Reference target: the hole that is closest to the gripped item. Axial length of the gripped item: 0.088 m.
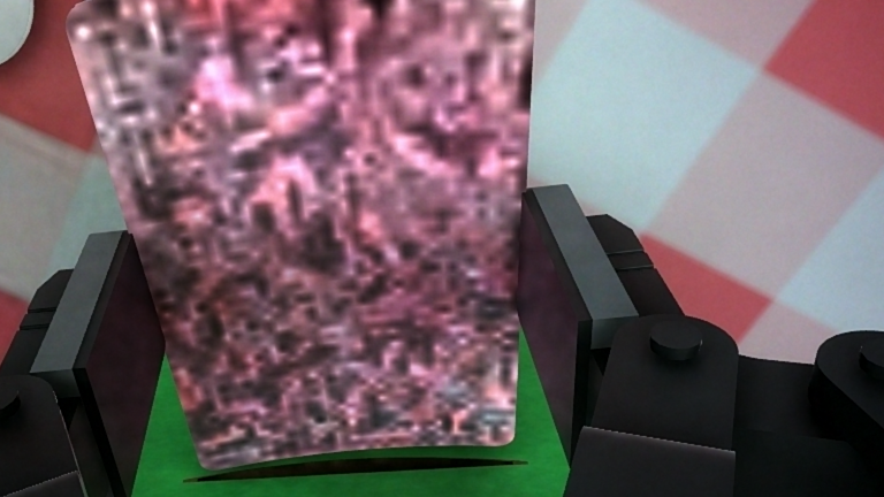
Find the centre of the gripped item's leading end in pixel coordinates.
x=356, y=454
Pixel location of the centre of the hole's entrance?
x=353, y=466
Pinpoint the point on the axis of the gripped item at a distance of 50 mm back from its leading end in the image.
x=327, y=232
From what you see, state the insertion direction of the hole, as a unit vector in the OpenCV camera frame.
[0.07, 0.87, 0.49]
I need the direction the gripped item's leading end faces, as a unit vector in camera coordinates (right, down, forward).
[0.12, 0.74, 0.66]
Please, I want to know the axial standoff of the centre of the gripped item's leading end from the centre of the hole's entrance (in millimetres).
2.6 mm
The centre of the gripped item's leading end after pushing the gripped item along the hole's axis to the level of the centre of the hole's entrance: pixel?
x=356, y=465
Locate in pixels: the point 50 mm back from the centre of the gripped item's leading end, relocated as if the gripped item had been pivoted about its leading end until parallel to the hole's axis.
x=340, y=196
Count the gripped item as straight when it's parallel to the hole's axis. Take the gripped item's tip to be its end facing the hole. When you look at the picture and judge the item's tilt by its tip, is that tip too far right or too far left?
The tip is too far right.
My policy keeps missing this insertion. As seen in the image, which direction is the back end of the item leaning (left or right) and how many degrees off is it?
Left, 3 degrees
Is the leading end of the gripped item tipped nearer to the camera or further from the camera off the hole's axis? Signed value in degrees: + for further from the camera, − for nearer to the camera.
+13
